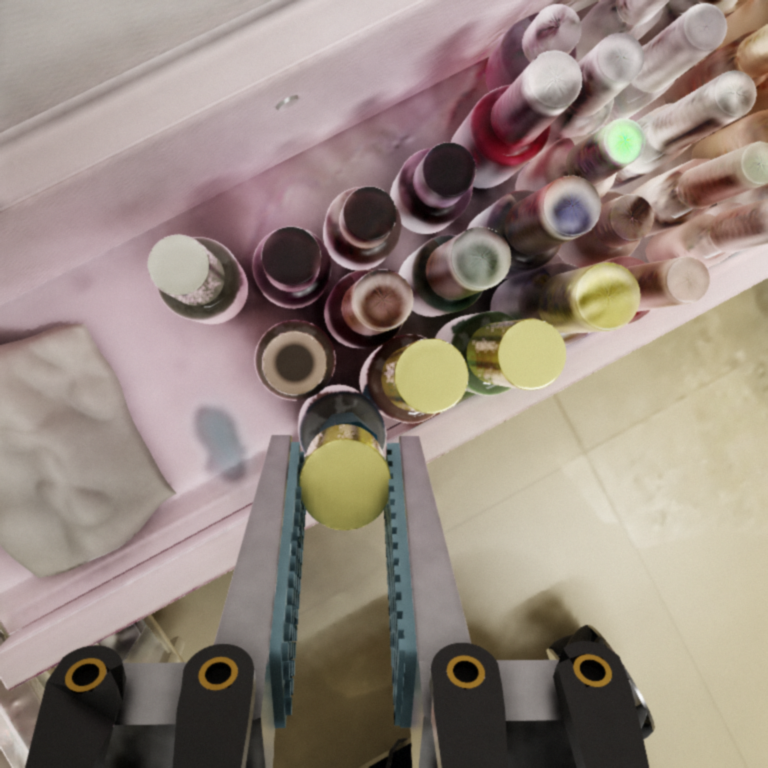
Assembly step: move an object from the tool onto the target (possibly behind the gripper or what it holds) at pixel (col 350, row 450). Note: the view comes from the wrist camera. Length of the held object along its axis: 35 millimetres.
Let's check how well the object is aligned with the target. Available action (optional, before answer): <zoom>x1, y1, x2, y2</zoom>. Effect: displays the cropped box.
<zoom>280, 380, 420, 520</zoom>
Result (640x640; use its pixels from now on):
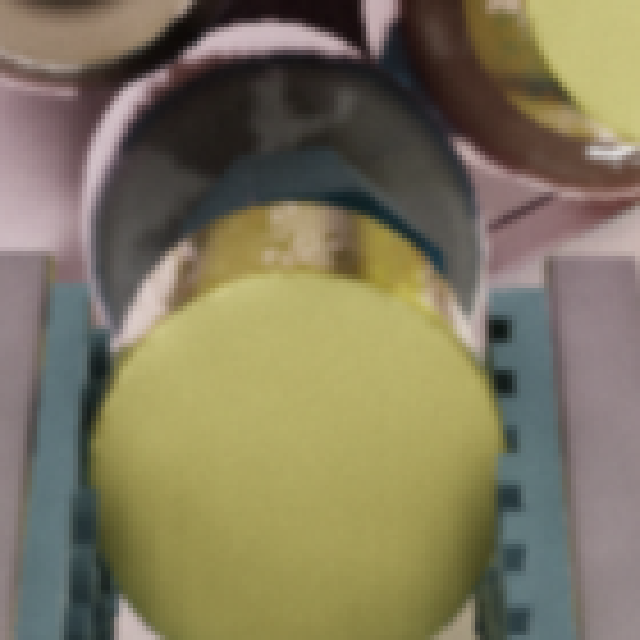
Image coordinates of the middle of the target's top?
[324, 320]
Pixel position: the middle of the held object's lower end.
[295, 380]
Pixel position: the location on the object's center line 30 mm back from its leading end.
[298, 463]
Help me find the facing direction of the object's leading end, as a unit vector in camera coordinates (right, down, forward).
[-0.06, -0.03, 1.00]
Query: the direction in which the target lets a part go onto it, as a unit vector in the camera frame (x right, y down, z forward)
[-0.11, -0.05, 0.99]
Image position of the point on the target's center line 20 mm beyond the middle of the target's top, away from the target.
[349, 367]
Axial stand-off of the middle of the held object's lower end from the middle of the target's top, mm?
Can't tell exactly when looking along the axis: about 2 to 25 mm. A look from the side would help.
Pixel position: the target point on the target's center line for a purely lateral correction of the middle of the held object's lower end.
[334, 338]
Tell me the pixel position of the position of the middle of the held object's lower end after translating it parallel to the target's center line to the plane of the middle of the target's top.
[287, 360]
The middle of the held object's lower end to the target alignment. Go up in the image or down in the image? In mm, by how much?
Up, 2 mm
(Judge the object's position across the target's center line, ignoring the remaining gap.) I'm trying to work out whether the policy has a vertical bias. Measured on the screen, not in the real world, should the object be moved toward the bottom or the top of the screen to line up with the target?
Top
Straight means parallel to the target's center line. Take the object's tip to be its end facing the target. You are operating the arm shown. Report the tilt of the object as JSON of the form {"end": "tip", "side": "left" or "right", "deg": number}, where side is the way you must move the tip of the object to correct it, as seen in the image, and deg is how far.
{"end": "tip", "side": "left", "deg": 3}
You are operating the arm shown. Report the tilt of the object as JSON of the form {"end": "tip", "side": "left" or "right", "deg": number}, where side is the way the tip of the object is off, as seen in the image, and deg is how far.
{"end": "tip", "side": "right", "deg": 3}
